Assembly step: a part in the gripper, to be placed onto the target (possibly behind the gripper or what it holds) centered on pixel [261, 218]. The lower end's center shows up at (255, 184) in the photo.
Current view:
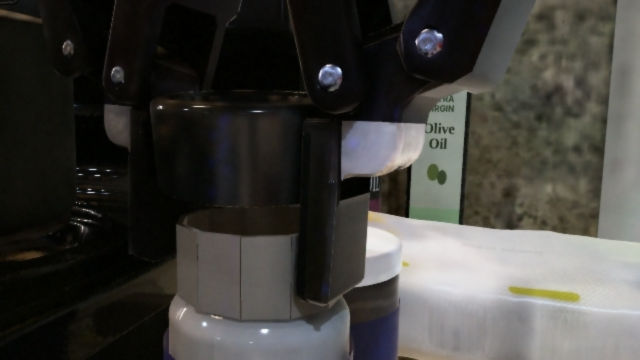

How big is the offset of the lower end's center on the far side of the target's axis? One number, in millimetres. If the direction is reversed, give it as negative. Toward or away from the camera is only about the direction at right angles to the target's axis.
2.8
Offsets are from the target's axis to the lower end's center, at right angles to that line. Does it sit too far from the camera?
Yes.
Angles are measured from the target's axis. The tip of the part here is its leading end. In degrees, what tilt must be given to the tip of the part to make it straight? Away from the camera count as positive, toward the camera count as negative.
-6°
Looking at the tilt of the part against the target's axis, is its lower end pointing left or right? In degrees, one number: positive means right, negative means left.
3
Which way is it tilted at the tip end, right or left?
right
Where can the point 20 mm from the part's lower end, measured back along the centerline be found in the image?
(251, 100)
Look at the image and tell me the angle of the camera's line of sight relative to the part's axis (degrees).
77°
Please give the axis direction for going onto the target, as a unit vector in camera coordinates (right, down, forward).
[-0.02, 0.99, 0.12]
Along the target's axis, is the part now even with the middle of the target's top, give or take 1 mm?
No
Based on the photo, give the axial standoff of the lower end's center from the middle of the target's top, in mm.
7.7 mm
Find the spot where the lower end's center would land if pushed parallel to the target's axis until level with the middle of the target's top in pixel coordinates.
(255, 216)
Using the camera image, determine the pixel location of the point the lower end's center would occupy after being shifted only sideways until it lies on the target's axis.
(262, 186)
